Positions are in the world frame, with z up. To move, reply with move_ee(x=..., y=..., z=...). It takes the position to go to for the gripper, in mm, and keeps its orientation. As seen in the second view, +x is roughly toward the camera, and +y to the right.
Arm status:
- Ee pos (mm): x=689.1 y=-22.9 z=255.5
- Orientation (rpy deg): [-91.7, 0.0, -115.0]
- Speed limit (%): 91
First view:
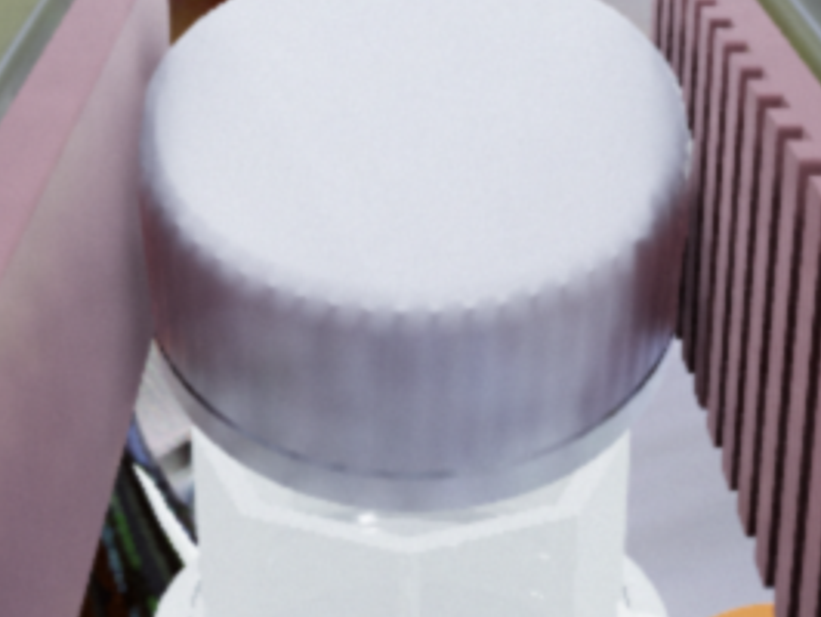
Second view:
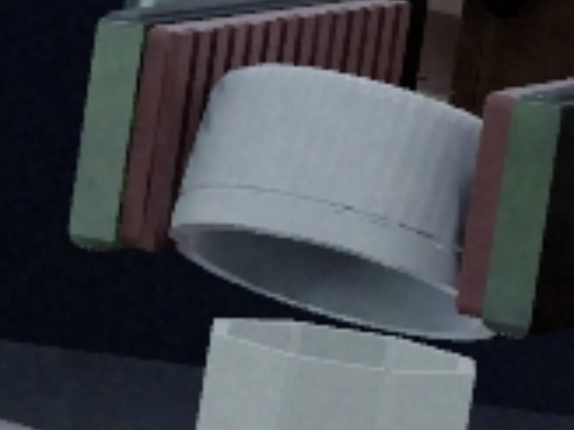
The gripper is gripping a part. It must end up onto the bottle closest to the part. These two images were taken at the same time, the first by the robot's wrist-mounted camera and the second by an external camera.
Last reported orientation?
[-91.7, 0.0, -115.0]
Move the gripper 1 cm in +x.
move_ee(x=699.1, y=-22.9, z=255.5)
